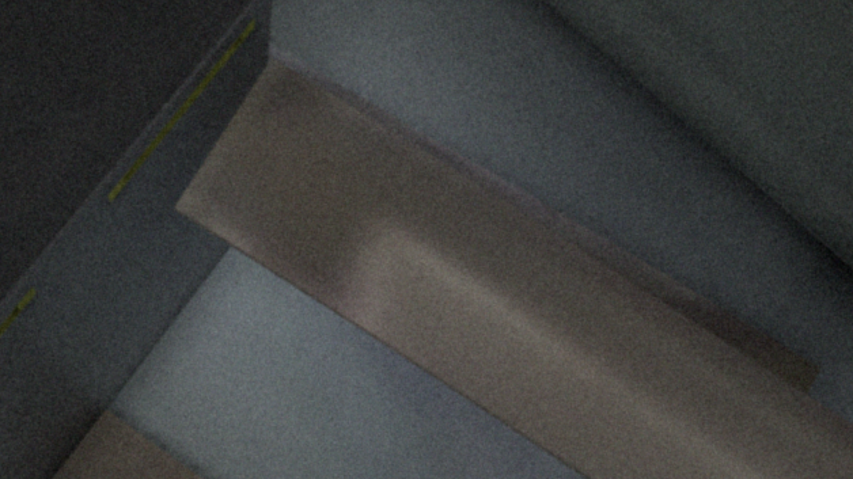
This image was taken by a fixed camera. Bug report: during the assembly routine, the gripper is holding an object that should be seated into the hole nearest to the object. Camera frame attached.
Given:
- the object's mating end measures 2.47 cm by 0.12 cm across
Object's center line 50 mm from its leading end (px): (574, 349)
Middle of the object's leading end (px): (220, 129)
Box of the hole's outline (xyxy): [123, 34, 241, 184]
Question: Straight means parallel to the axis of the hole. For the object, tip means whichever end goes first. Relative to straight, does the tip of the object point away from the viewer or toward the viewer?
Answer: toward
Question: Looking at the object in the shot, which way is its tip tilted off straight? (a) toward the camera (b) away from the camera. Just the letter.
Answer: a
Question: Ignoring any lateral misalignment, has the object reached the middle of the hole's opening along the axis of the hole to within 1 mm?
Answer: No
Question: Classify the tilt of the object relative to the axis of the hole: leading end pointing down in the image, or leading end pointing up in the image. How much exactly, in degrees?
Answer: Down, 1°
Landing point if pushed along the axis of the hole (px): (185, 106)
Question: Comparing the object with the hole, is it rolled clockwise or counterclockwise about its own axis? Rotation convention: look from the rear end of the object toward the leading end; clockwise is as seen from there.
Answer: Clockwise
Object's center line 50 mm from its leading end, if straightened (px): (575, 360)
